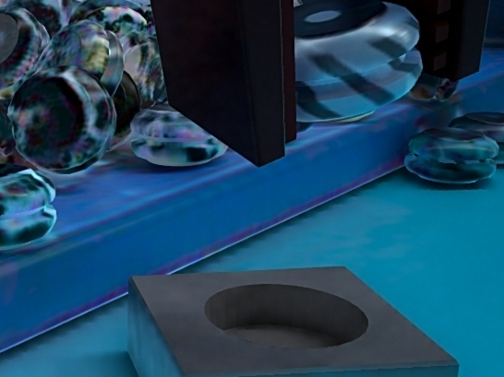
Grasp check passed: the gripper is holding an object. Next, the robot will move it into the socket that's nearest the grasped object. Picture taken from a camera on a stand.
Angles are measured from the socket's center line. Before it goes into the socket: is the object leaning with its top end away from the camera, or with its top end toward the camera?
toward

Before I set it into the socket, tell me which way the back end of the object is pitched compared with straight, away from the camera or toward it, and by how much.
Toward the camera by 11°

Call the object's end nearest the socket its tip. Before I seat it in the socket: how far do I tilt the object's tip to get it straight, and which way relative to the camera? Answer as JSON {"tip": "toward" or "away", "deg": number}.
{"tip": "toward", "deg": 11}

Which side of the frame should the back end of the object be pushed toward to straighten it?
Right

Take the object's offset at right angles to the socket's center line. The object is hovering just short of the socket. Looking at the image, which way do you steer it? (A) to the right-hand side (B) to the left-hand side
B
